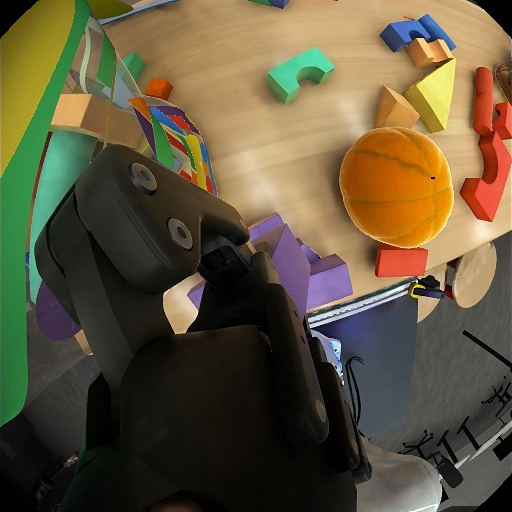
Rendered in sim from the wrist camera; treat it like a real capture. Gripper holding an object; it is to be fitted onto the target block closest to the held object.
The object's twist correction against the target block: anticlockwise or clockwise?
The twist correction is clockwise.
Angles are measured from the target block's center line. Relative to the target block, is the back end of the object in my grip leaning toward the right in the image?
No
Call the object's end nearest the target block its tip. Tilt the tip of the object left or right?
Left
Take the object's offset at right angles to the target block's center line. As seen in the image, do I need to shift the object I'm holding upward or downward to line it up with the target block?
downward
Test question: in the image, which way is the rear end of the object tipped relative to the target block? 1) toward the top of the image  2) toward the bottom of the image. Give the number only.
2
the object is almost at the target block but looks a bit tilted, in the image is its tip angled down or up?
its tip is angled up.
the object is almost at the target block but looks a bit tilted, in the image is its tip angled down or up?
its tip is angled up.
